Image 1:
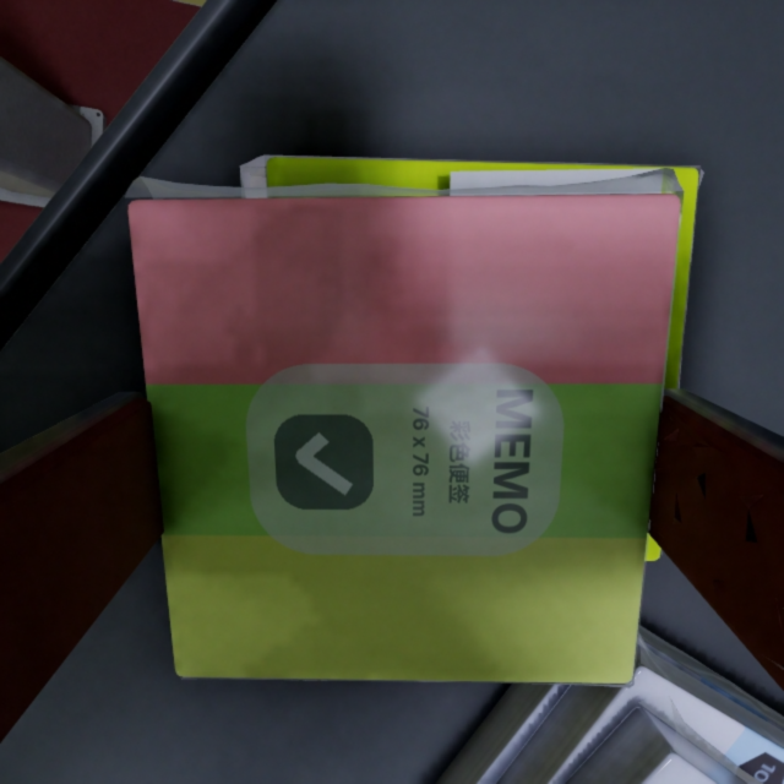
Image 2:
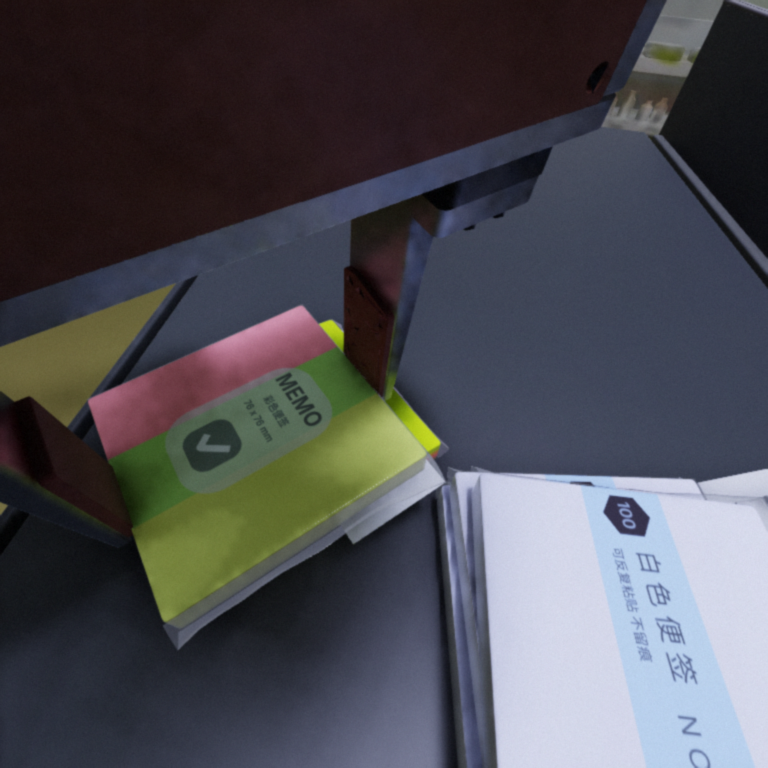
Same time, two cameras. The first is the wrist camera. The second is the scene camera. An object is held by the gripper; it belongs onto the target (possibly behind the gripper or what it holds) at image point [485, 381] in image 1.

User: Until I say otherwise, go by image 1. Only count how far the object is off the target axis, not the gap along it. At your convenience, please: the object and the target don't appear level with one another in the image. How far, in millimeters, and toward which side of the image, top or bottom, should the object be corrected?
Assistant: Toward the top, 10.5 mm
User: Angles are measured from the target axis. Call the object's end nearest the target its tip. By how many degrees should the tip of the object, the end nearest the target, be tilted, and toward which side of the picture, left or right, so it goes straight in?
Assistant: 7° to the left
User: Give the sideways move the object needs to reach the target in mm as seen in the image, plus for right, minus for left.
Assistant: +15.9 mm
